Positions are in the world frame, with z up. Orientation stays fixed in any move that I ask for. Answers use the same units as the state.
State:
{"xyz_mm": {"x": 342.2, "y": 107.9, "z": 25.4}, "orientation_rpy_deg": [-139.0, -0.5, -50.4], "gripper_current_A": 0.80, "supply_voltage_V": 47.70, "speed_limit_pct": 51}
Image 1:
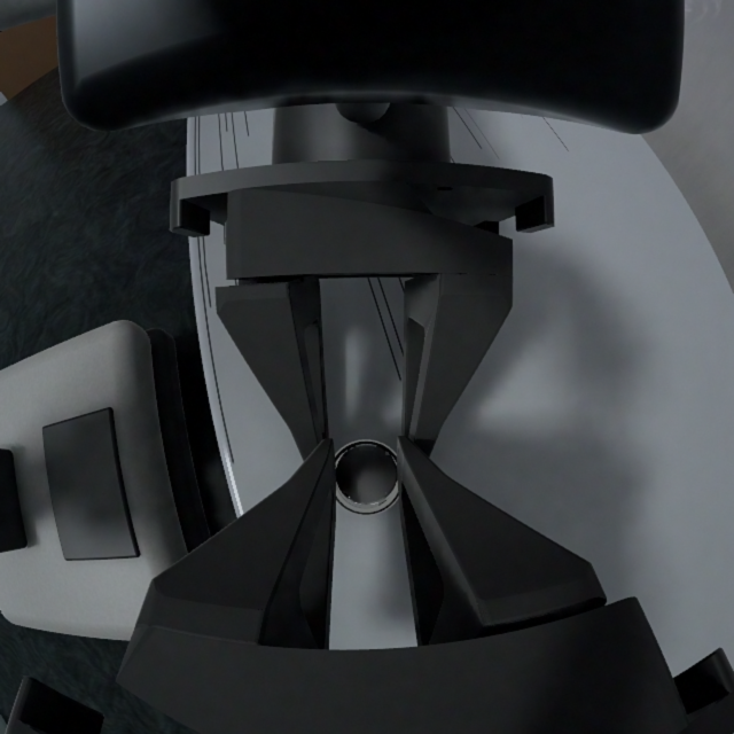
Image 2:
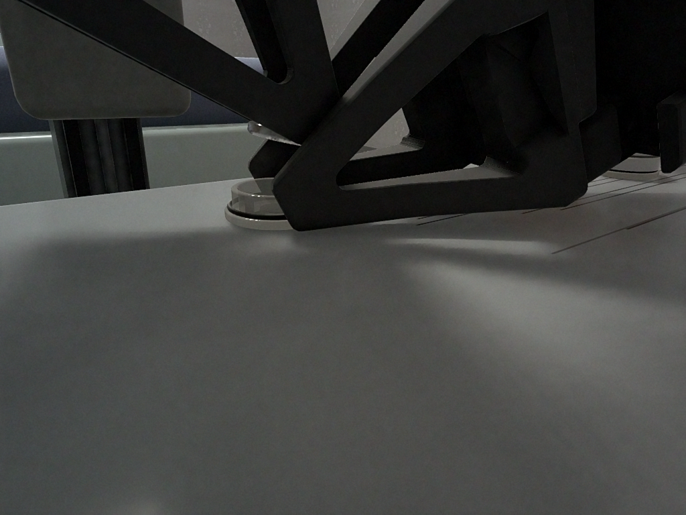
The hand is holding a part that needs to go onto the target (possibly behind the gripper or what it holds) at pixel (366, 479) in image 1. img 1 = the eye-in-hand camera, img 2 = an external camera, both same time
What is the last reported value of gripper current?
0.80 A
